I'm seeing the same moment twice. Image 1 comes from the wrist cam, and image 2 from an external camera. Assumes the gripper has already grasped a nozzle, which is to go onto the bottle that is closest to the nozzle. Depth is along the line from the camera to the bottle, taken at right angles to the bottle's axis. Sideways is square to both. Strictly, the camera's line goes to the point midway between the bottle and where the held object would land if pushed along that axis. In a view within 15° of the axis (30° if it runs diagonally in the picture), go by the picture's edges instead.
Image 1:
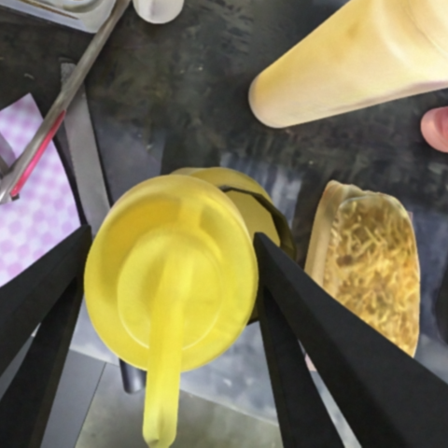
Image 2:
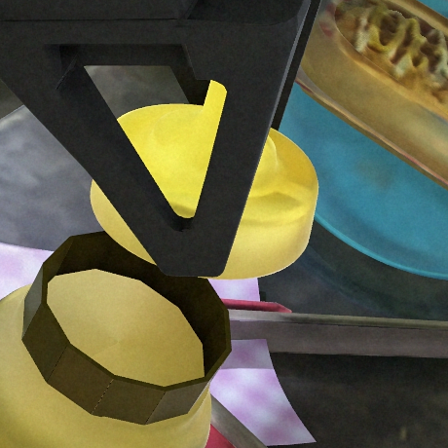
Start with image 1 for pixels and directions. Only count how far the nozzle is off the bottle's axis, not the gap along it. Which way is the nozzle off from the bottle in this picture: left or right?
left
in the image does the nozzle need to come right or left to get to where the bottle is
right
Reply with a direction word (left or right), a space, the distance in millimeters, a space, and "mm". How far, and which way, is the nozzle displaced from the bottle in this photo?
left 20 mm
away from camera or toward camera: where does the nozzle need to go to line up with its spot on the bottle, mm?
away from camera, 18 mm
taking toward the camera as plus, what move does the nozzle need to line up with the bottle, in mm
-18 mm
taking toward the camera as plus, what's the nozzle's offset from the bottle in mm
+18 mm
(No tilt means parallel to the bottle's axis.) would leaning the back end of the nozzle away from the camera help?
no
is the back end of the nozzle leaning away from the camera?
yes
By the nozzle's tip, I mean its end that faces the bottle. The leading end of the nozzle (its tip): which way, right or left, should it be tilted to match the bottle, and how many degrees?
Left, 12°
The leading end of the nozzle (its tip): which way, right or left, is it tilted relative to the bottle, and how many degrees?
Right, 12°
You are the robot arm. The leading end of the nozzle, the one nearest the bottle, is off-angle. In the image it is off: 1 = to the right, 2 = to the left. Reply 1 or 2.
1
